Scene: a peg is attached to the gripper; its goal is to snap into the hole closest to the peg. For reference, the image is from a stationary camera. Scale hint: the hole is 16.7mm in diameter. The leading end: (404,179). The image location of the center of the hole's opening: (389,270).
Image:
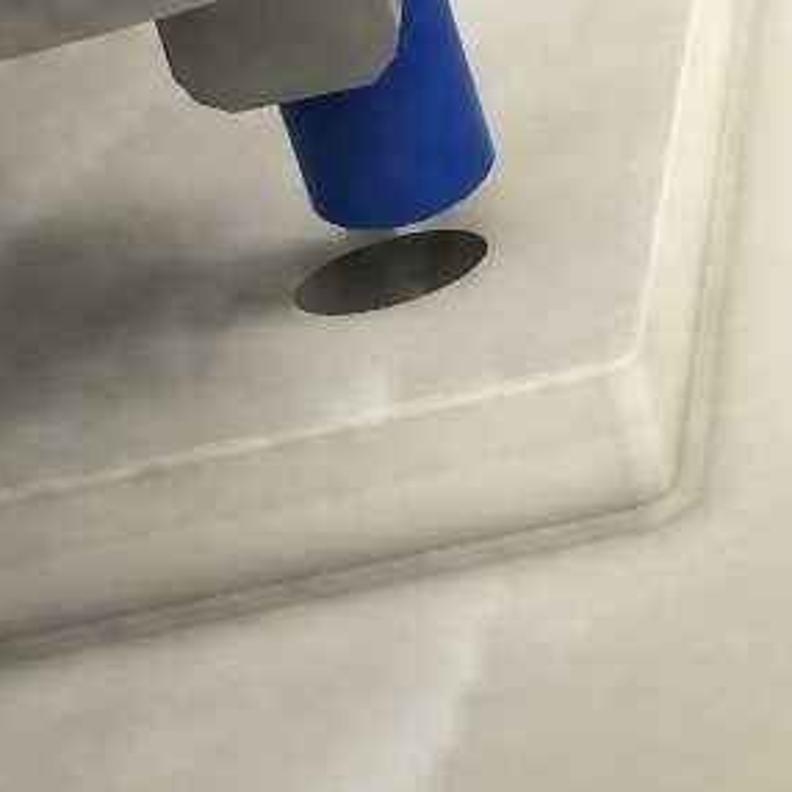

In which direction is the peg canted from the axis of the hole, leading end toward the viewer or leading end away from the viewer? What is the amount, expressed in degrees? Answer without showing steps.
Away, 12°

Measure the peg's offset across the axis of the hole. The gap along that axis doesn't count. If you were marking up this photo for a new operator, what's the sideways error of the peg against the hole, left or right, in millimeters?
Right, 3.3 mm

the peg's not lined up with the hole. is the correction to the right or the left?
to the left

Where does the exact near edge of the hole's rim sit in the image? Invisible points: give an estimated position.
(398,303)

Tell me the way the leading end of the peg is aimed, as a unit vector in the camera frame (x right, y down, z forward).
[0.23, 0.85, 0.48]

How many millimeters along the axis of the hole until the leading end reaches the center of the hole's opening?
7.6 mm

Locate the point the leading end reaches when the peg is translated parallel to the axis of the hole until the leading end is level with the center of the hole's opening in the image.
(428,261)
